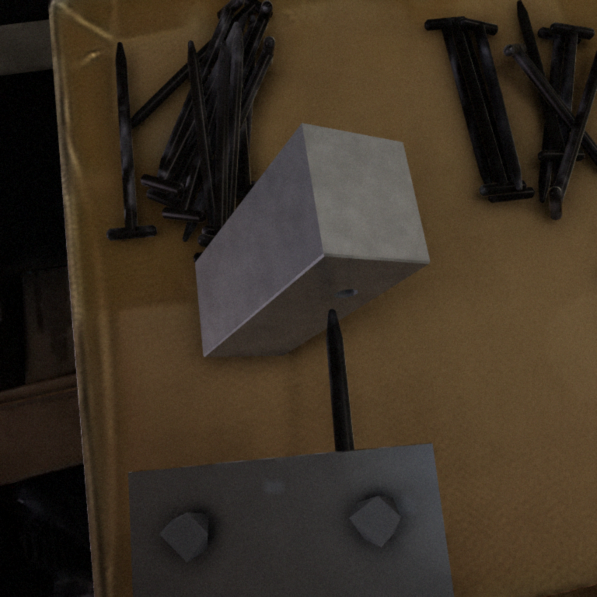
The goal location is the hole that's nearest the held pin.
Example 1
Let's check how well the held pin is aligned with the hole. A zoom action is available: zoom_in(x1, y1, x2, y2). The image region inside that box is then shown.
zoom_in(240, 280, 410, 450)
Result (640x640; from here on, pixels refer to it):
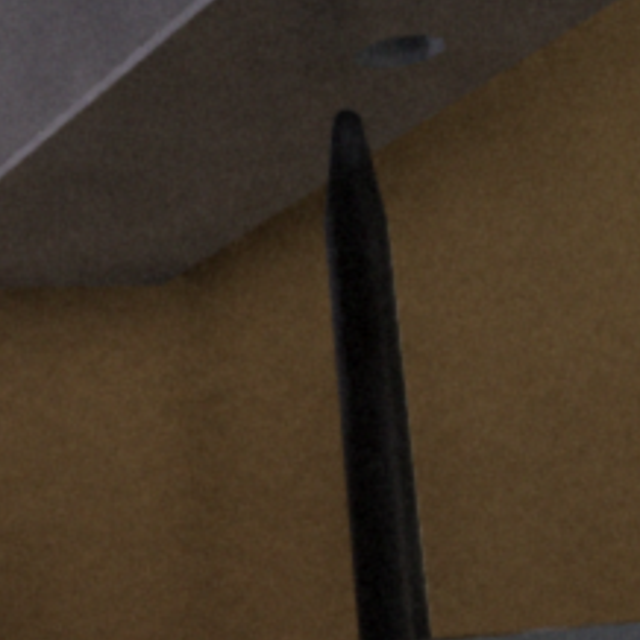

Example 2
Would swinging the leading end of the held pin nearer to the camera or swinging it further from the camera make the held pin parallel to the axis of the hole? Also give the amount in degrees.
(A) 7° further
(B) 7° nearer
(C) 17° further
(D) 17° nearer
B

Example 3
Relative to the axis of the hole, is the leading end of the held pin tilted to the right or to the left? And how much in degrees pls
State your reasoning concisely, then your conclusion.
Leading end at x=345, y=111
30 mm back along its center line: x=383, y=508
If it were straight, that would be at x=412, y=514
The difference has a component of 27.0 px to the left
At about 14.46 px/mm, that's 27.0 / 14.46 = 1.9 mm
Its back end leans asin(1.9 / 30) = 4° that way, so its leading end points to the right
So: 4° right

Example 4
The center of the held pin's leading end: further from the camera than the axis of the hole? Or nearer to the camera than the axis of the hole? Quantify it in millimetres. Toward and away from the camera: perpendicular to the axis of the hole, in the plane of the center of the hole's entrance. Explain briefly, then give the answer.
Leading end at x=345, y=111, hole at x=399, y=52
Gap along the axis ≈ 3.7 mm
Pushed straight in, it lands at x=337, y=64
Its miss has a component of 1.9 px further from the camera
Scale that way ≈ 4.22 px/mm
Offset = 1.9 / 4.22 = 0.5 mm
So: 0.5 mm further

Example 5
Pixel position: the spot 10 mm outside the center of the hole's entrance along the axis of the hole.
x=421, y=179

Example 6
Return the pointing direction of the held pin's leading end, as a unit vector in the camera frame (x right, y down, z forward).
[-0.06, -0.90, 0.42]
